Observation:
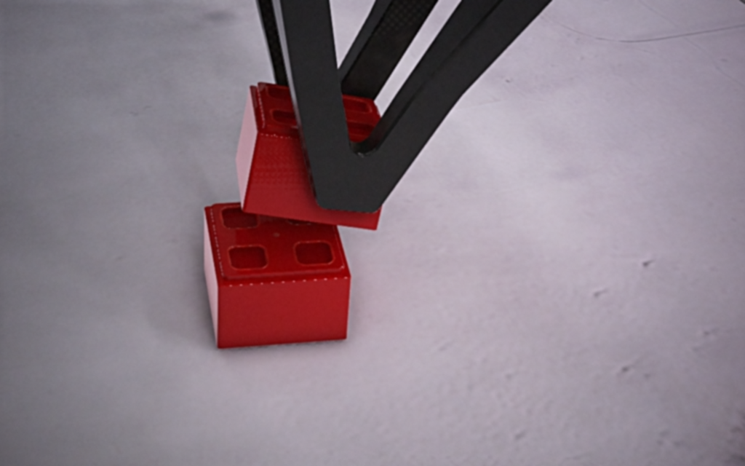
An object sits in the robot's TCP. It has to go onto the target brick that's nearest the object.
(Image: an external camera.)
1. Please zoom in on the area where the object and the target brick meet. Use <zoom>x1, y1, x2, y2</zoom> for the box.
<zoom>120, 20, 420, 320</zoom>
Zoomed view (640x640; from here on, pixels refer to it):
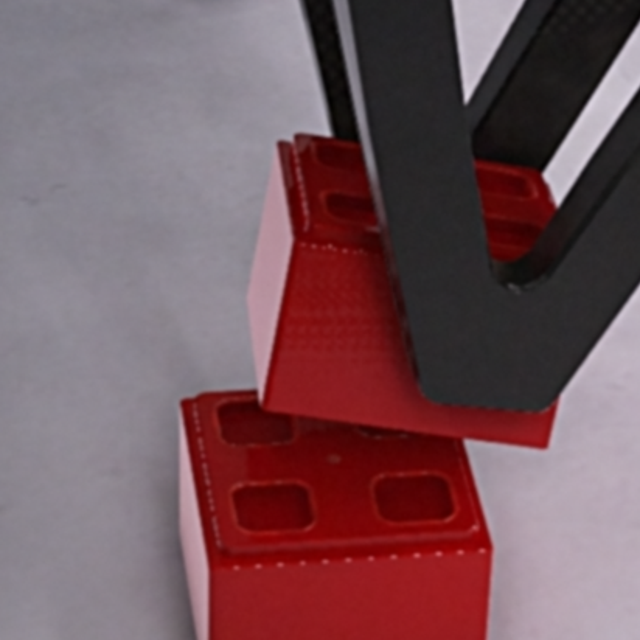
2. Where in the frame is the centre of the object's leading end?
(393, 372)
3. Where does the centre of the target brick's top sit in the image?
(333, 458)
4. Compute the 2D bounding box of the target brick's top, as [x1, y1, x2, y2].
[191, 375, 482, 547]
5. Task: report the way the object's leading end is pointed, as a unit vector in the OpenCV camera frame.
[-0.21, 0.90, 0.39]
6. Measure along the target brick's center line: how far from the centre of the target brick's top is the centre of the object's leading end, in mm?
10.6 mm
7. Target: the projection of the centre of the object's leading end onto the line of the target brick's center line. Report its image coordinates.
(336, 380)
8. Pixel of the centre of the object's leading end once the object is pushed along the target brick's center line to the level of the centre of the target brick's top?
(389, 449)
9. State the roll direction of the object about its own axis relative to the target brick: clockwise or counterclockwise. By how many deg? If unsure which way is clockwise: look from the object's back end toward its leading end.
Clockwise, 5°
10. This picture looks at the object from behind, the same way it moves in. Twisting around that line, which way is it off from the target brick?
Clockwise.
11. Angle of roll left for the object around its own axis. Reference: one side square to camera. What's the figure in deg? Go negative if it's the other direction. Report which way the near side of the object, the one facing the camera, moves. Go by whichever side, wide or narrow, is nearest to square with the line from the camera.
-10
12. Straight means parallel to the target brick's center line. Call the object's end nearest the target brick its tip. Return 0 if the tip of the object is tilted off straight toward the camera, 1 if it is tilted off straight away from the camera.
0
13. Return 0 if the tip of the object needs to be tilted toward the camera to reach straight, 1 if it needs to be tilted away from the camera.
1
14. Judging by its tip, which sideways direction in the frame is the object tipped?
Left
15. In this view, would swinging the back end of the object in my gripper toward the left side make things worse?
No
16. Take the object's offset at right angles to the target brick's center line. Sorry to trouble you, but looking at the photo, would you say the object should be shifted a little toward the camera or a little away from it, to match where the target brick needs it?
toward
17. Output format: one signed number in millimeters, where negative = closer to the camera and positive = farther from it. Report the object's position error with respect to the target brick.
2.0
